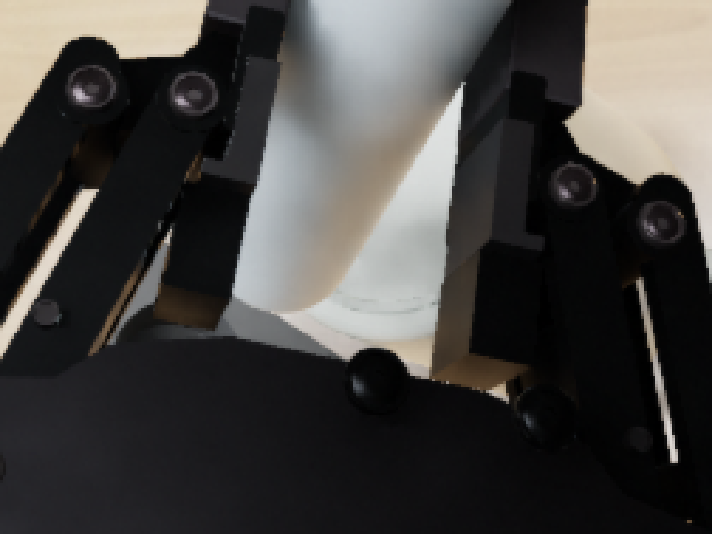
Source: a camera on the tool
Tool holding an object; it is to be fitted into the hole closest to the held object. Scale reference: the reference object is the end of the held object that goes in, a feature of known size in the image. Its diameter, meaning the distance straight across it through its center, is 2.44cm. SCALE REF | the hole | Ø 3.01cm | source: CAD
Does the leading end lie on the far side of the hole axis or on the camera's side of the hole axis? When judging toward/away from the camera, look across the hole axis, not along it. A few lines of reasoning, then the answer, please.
Leading end at (277, 248), hole at (178, 360)
Gap along the axis ≈ 82.5 mm
Pushed straight in, it lands at (212, 389)
Its miss has a component of 14.4 px towards the camera
Scale that way ≈ 4.22 px/mm
Offset = 14.4 / 4.22 = 3.4 mm
So: camera's side
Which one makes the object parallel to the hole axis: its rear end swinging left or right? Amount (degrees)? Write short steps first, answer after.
Leading end at (277, 248)
50 mm back along its center line: (345, 98)
If it were straight, that would be at (345, 99)
The difference has a component of 0.2 px left
At about 7.61 px/mm, that's 0.2 / 7.61 = 0.0 mm
Its rear end leans asin(0.0 / 50) = 0° that way
So: 0°
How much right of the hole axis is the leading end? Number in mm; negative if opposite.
9.8
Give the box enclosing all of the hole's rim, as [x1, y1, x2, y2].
[112, 299, 242, 425]
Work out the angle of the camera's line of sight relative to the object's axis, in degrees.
25°
